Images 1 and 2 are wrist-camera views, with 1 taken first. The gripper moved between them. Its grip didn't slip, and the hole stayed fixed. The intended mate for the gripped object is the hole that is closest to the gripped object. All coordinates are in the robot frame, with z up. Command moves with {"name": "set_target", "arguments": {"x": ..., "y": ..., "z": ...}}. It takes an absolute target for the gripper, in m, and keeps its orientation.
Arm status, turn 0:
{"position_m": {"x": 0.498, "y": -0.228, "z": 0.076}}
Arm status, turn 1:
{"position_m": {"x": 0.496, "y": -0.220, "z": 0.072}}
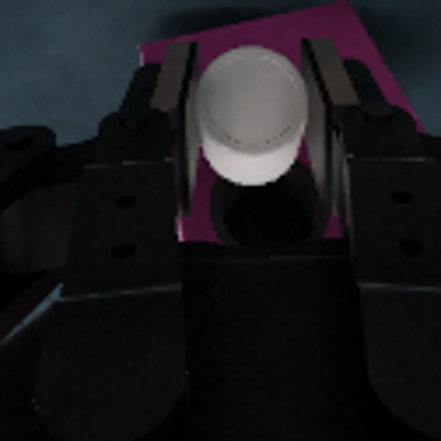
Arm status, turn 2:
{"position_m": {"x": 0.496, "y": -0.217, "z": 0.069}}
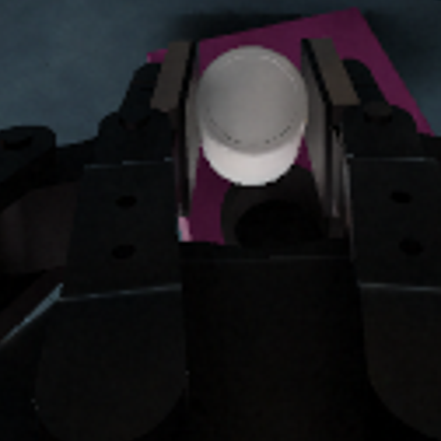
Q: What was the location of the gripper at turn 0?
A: {"x": 0.498, "y": -0.228, "z": 0.076}

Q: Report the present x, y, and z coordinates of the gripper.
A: {"x": 0.496, "y": -0.217, "z": 0.069}

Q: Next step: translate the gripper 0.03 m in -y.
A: {"name": "set_target", "arguments": {"x": 0.496, "y": -0.247, "z": 0.069}}
